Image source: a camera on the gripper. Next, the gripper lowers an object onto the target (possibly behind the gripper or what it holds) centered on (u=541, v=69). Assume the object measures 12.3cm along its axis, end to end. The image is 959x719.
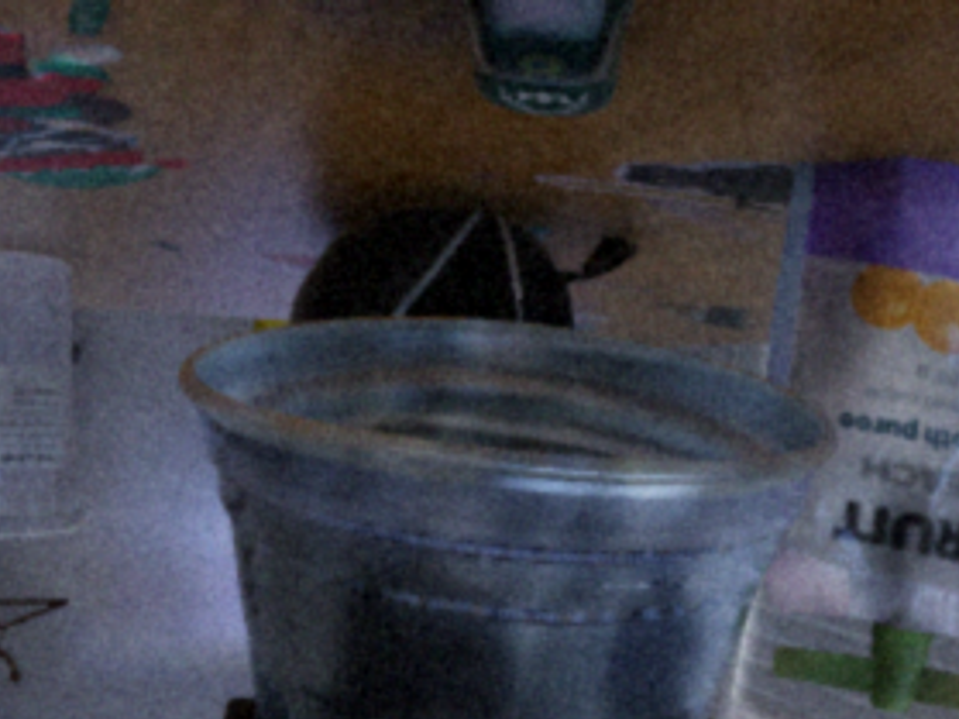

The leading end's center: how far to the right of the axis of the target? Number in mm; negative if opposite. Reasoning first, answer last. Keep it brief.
Leading end at (512, 362), target at (541, 69)
Gap along the axis ≈ 47.4 mm
Pushed straight on, it lands at (530, 68)
Its miss has a component of 11.0 px to the left
Scale that way ≈ 6.6 px/mm
Offset = 11.0 / 6.6 = 1.7 mm
=> -1.7
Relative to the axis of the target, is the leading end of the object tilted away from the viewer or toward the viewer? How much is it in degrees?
16 degrees toward
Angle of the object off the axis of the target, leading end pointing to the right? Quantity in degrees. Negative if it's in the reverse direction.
0
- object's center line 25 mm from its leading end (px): (498, 519)
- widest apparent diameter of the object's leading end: 663 px
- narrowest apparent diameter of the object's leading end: 132 px
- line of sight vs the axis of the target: 65 degrees
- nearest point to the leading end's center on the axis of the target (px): (523, 363)
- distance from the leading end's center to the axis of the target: 1.7 mm
